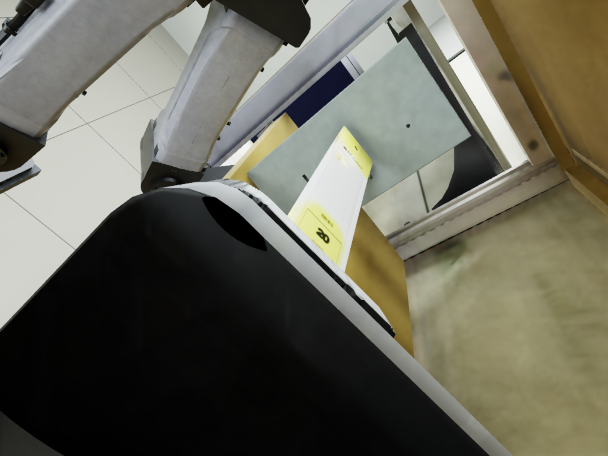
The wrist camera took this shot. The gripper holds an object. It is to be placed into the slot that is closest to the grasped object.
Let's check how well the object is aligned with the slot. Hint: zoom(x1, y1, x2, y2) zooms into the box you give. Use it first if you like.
zoom(290, 60, 440, 210)
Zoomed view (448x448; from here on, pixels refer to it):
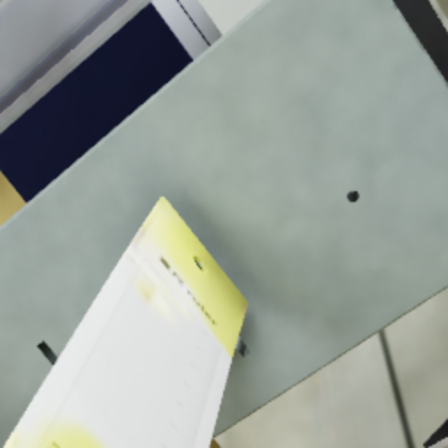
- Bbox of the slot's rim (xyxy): [162, 244, 249, 357]
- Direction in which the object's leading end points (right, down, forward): [0.25, -0.50, 0.83]
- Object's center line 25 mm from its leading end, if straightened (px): (194, 274)
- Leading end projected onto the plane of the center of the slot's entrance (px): (207, 246)
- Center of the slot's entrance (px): (206, 301)
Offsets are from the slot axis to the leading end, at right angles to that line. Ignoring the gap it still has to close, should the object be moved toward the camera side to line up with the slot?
No
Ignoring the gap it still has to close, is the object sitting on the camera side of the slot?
Yes
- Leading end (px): (205, 251)
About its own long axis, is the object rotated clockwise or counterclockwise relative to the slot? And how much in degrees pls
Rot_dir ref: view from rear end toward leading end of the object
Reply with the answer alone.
1.2° counterclockwise
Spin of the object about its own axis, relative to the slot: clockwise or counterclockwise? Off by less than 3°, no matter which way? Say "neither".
neither
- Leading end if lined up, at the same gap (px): (204, 307)
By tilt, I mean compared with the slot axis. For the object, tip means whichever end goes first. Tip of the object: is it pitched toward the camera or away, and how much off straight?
Toward, 4.1°
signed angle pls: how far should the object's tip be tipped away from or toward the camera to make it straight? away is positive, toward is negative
+4.1°
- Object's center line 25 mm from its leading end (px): (193, 281)
